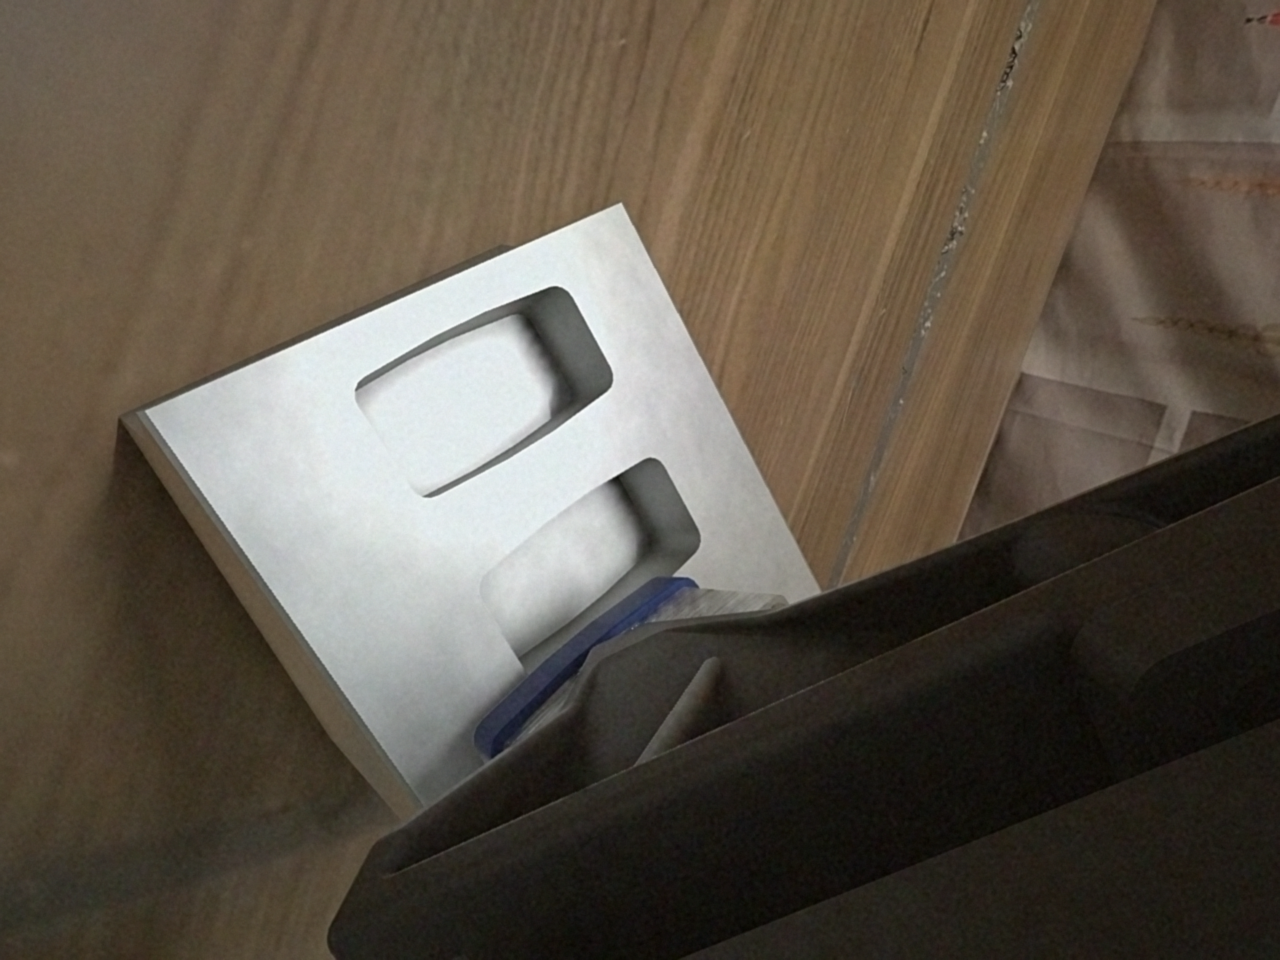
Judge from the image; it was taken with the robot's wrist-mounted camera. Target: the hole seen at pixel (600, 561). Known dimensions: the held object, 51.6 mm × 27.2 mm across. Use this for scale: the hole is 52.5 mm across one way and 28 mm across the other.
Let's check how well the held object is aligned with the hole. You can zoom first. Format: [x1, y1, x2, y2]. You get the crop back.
[260, 210, 1010, 960]
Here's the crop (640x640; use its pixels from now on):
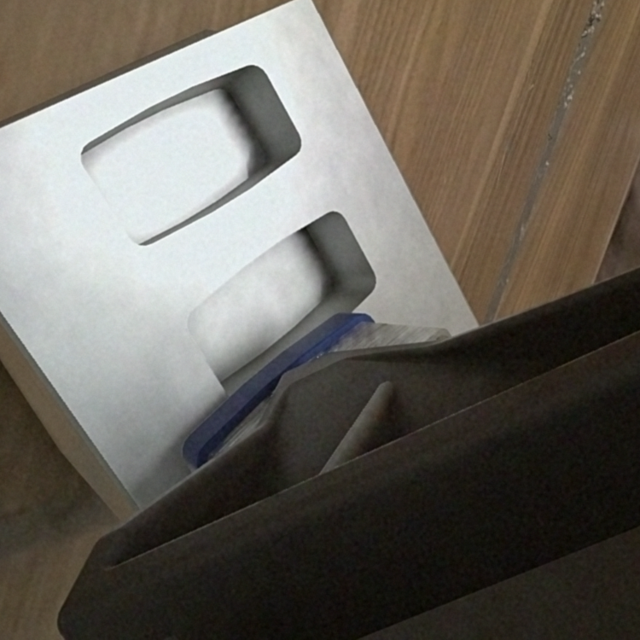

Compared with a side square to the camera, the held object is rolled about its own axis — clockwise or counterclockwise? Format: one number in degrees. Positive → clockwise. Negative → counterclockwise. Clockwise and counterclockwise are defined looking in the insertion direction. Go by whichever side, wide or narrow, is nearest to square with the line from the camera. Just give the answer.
33

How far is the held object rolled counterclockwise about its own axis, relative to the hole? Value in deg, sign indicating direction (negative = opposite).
0

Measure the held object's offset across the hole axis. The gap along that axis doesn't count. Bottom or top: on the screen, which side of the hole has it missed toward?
bottom
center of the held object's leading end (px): (289, 411)
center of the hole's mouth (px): (290, 299)
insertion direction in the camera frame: [-0.53, 0.09, 0.84]
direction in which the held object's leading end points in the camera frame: [-0.52, 0.08, 0.85]
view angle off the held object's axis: 30°
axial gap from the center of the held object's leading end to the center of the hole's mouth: 6 mm
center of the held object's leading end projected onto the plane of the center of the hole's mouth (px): (277, 407)
